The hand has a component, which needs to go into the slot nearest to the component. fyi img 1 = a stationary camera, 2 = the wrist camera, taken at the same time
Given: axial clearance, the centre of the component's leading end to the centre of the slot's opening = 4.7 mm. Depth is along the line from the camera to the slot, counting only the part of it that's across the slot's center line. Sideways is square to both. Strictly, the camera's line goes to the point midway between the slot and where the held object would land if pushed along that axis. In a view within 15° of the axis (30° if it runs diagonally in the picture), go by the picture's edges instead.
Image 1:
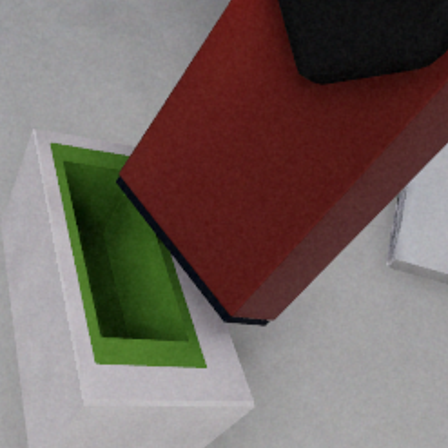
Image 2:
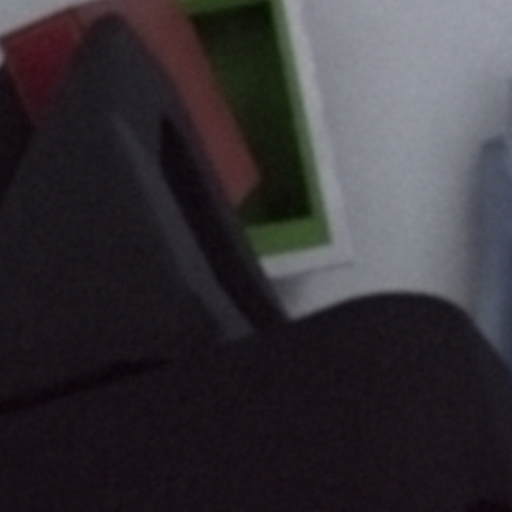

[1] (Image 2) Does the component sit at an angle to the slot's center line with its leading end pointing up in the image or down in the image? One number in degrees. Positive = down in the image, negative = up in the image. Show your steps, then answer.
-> Leading end at (185,89)
10 mm back along its center line: (166,101)
If it were straight, that would be at (180,83)
The difference has a component of 18.0 px down in the image
At about 7.26 px/mm, that's 18.0 / 7.26 = 2.5 mm
Its back end leans asin(2.5 / 10) = 14° that way, so its leading end points up in the image
Final answer: -14
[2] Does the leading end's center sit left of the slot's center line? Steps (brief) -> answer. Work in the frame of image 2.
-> Leading end at (185,89), slot at (245,109)
Gap along the axis ≈ 4.7 mm
Pushed straight in, it lands at (187,91)
Its miss has a component of 58.2 px left
Scale that way ≈ 6.84 px/mm
Offset = 58.2 / 6.84 = 8.5 mm
Final answer: Yes
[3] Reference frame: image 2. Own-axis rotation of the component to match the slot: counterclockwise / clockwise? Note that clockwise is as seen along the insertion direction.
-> Clockwise
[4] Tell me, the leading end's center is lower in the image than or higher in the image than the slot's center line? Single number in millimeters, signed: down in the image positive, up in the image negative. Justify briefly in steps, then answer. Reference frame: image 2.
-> Leading end at (185,89), slot at (245,109)
Gap along the axis ≈ 4.7 mm
Pushed straight in, it lands at (187,91)
Its miss has a component of 16.8 px up in the image
Scale that way ≈ 6.75 px/mm
Offset = 16.8 / 6.75 = 2.5 mm
Final answer: -2.5
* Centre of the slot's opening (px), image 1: (120,244)
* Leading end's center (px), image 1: (185,249)
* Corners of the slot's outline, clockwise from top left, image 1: (62,160), (136,172), (189,342), (100,337)
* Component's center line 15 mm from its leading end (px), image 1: (250,166)
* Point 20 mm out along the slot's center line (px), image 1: (180,142)
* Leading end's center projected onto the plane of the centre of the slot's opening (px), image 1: (171,269)
